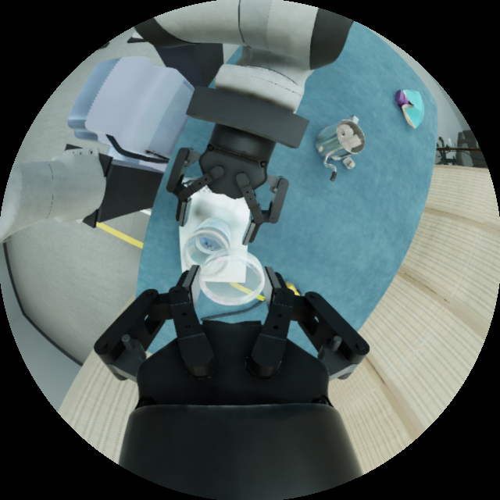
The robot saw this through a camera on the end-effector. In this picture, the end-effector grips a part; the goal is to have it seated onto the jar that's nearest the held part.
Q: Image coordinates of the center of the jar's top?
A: (204, 258)
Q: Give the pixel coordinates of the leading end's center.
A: (231, 275)
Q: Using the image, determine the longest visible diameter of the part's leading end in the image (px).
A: 62 px
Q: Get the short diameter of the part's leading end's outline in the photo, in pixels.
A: 49 px
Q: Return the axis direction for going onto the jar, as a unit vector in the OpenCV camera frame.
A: [-0.09, -0.33, 0.94]
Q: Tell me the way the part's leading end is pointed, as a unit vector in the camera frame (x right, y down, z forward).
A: [-0.07, -0.49, 0.87]
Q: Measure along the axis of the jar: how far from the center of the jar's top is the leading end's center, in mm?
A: Hard to tell from this far: about 27 to 47 mm. A closer look would help.
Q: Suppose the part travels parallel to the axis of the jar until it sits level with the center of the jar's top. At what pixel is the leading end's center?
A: (232, 259)
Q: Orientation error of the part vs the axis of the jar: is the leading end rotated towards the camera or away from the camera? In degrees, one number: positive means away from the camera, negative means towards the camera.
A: -10
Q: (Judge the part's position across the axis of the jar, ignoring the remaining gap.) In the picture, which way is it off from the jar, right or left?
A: right
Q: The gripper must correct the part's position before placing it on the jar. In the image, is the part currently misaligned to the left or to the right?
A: To the right
